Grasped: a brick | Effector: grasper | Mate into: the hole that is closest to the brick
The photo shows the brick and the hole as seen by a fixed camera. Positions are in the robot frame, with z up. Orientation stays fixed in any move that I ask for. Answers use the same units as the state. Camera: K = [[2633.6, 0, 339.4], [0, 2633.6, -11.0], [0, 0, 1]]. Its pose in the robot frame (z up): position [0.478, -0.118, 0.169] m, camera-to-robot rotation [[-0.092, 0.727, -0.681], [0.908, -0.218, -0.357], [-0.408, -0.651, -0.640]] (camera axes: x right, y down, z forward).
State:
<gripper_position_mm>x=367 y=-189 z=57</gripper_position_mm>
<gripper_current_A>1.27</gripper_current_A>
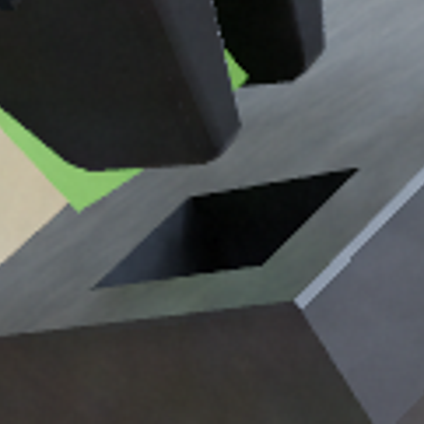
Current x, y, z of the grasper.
x=367 y=-189 z=57
